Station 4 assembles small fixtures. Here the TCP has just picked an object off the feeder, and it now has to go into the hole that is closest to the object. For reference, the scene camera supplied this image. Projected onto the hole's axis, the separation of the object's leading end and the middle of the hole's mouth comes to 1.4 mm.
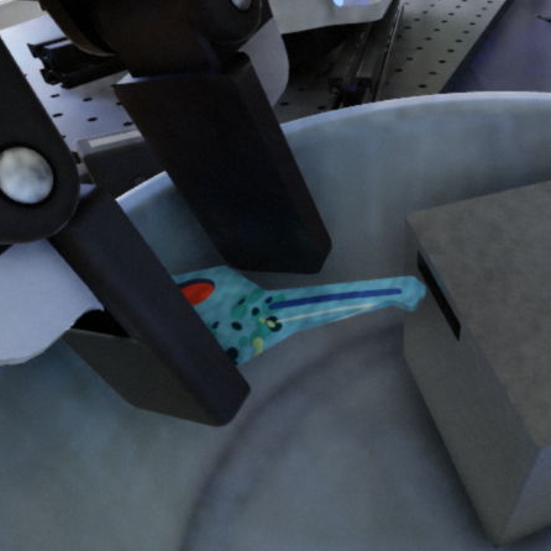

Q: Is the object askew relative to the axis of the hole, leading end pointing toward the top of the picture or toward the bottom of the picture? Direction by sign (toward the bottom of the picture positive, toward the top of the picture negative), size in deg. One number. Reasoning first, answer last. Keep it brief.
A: Leading end at (425, 287)
30 mm back along its center line: (263, 314)
If it were straight, that would be at (266, 332)
The difference has a component of 18.3 px toward the top of the picture
At about 5.69 px/mm, that's 18.3 / 5.69 = 3.2 mm
Its back end leans asin(3.2 / 30) = 6° that way, so its leading end points toward the bottom of the picture
Answer: 6
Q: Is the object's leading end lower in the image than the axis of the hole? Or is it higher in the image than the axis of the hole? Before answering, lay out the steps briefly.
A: Leading end at (425, 287), hole at (437, 293)
Gap along the axis ≈ 1.4 mm
Pushed straight in, it lands at (432, 286)
Its miss has a component of 8.6 px toward the top of the picture
Scale that way ≈ 5.25 px/mm
Offset = 8.6 / 5.25 = 1.6 mm
Answer: higher
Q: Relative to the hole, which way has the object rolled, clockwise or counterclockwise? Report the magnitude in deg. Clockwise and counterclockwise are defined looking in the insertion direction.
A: clockwise, 1°
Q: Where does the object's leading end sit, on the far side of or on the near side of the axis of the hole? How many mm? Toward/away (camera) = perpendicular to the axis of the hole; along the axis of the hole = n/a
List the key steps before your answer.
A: Leading end at (425, 287), hole at (437, 293)
Gap along the axis ≈ 1.4 mm
Pushed straight in, it lands at (432, 286)
Its miss has a component of 2.5 px to the far side
Scale that way ≈ 1.54 px/mm
Offset = 2.5 / 1.54 = 1.6 mm
Answer: far side, 1.6 mm
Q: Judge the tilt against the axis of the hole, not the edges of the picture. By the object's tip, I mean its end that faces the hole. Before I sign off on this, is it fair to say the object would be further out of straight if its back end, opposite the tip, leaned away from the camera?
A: Yes
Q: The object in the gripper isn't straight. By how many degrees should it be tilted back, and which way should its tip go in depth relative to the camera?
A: 3°, tip away from the camera
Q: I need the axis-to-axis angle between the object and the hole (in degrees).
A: 7°
